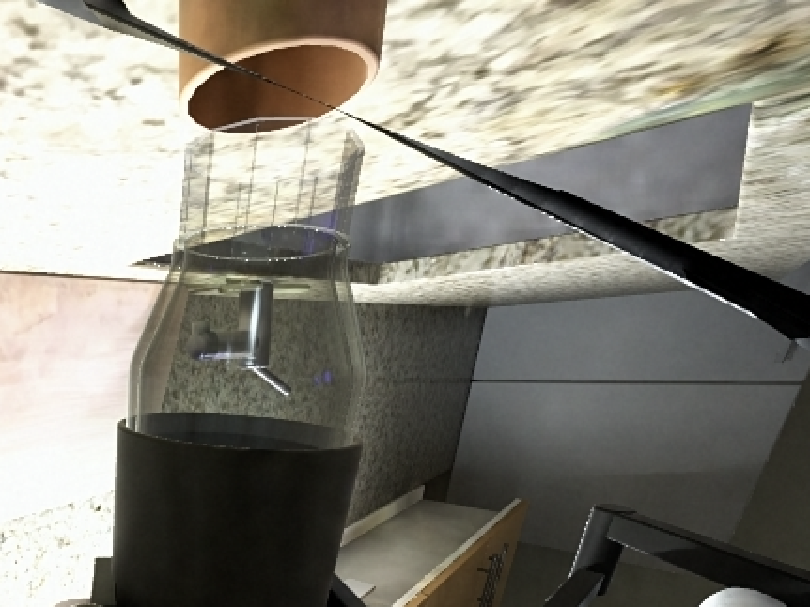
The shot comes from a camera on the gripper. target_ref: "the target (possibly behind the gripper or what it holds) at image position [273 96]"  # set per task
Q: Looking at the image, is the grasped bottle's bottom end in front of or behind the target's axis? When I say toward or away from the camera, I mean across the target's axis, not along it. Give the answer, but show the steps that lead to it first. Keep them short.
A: Leading end at (269, 156), target at (273, 96)
Gap along the axis ≈ 15.8 mm
Pushed straight in, it lands at (274, 68)
Its miss has a component of 27.7 px toward the viewer
Scale that way ≈ 2.1 px/mm
Offset = 27.7 / 2.1 = 13.2 mm
=> In front

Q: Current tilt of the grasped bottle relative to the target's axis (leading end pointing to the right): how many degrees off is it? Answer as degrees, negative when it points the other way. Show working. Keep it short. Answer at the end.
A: Leading end at (269, 156)
50 mm back along its center line: (240, 380)
If it were straight, that would be at (257, 380)
The difference has a component of 16.8 px to the left
At about 3.76 px/mm, that's 16.8 / 3.76 = 4.5 mm
Its rear end leans asin(4.5 / 50) = 5° that way, so its leading end points to the right
=> 5

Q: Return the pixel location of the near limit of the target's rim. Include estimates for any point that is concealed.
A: (275, 48)

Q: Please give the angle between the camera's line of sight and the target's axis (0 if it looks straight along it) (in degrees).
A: 70 degrees

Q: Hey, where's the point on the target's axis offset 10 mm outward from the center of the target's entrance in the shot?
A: (270, 146)
